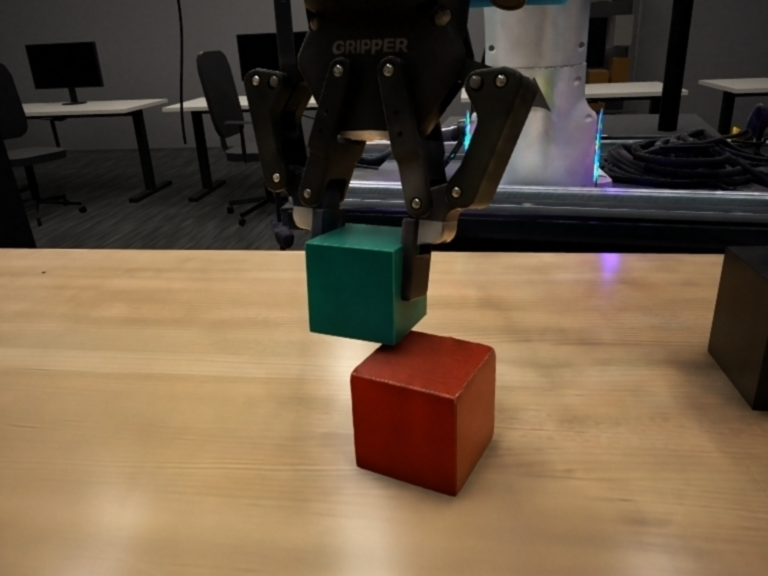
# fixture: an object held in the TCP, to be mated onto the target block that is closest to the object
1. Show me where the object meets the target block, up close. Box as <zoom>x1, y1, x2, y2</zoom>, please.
<zoom>180, 206, 550, 576</zoom>
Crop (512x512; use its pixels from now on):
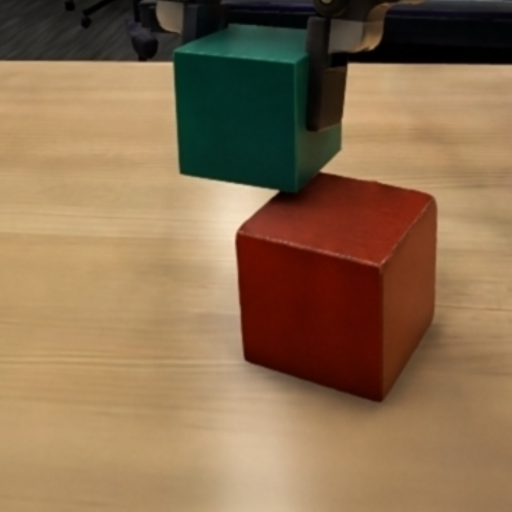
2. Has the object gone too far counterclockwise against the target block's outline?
Yes
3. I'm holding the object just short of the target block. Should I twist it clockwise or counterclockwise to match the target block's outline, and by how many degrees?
Clockwise, 5 degrees.
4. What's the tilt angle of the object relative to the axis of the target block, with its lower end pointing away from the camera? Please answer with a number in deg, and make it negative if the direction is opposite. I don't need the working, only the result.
-4
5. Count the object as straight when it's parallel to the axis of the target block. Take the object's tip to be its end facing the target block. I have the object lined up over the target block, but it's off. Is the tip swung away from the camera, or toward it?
Toward the camera.
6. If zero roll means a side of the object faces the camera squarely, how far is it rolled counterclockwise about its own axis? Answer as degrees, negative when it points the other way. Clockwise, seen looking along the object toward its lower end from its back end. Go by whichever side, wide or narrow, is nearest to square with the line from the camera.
-24
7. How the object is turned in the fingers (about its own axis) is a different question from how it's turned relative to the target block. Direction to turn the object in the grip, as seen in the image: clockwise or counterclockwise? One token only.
clockwise
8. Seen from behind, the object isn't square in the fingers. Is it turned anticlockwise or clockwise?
anticlockwise
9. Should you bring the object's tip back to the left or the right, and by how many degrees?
The right, 2°
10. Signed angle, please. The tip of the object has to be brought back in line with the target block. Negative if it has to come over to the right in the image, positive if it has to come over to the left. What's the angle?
-2°
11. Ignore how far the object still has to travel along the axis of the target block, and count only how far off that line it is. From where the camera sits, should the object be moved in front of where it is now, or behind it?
in front
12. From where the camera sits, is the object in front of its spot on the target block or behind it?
behind
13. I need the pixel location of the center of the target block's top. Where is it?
(339, 210)
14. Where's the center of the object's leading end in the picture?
(263, 162)
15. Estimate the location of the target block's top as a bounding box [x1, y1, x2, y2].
[232, 167, 438, 265]
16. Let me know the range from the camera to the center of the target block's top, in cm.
28.9 cm
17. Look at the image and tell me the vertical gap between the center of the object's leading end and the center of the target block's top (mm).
3.1 mm
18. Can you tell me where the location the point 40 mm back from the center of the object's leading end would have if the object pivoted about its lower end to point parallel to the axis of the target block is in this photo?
(257, 56)
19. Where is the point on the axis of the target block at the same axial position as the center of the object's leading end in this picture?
(338, 202)
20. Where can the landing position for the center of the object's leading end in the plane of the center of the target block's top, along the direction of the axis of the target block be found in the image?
(263, 170)
